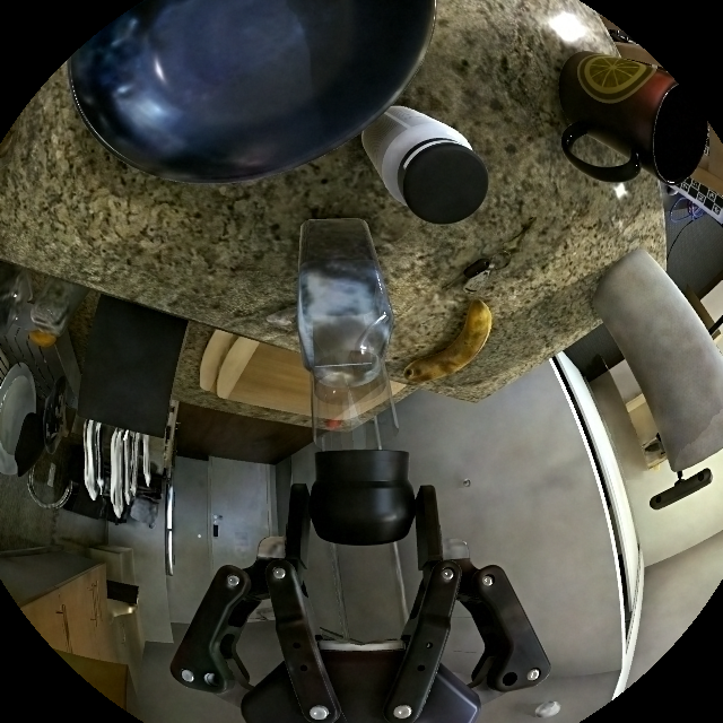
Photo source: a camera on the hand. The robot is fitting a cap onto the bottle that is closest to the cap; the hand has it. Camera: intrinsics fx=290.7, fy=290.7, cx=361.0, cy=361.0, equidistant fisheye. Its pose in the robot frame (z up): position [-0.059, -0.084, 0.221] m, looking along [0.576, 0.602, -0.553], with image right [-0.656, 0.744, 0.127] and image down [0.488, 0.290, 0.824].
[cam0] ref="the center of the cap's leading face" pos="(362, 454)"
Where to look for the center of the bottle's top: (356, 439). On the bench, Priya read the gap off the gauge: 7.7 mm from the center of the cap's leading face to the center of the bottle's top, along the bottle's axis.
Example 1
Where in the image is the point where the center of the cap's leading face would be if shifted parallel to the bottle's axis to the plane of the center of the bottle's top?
(360, 439)

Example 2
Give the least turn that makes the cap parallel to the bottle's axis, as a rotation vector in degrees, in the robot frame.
[2, -13, 0]

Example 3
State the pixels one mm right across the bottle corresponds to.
2.0

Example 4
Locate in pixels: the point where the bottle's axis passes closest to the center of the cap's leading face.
(358, 454)

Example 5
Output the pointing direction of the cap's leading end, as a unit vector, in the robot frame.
[-0.22, -0.04, -0.97]

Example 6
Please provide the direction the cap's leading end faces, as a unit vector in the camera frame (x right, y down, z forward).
[0.00, -0.92, 0.39]

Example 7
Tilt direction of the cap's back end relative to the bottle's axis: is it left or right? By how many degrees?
left, 7°

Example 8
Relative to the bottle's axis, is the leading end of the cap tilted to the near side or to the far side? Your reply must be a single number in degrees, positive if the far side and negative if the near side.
-11

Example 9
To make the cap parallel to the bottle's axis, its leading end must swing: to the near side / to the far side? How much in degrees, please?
far side, 11°

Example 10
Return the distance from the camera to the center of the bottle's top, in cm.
15.0 cm

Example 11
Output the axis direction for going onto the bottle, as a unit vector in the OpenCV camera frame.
[-0.13, -0.82, 0.55]

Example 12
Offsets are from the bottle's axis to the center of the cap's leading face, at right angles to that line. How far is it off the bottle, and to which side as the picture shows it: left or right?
1.7 mm to the right

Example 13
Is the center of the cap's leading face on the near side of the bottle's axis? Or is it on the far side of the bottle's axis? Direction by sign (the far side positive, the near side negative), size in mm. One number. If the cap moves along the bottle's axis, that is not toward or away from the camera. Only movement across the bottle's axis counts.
0.8

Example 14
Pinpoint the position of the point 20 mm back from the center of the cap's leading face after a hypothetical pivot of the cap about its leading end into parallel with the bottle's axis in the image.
(367, 492)
